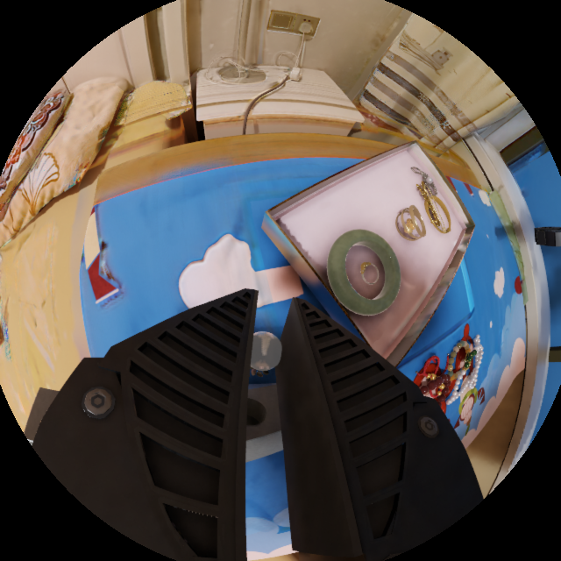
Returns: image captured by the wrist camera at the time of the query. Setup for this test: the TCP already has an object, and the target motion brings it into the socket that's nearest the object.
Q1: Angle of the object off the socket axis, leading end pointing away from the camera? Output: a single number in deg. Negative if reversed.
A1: 20
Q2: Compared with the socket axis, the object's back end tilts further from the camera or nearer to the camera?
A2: nearer
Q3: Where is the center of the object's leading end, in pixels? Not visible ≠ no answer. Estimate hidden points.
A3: (257, 374)
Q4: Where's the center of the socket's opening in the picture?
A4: (247, 410)
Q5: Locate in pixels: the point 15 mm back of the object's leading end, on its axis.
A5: (262, 351)
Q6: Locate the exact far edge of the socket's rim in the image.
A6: (250, 398)
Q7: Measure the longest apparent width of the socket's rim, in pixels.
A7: 39
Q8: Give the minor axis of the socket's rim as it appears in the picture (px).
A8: 27
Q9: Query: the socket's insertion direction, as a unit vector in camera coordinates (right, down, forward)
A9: [-0.23, 0.96, 0.18]
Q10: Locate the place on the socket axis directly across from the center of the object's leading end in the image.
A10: (256, 373)
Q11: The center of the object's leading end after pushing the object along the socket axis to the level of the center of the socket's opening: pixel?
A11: (248, 411)
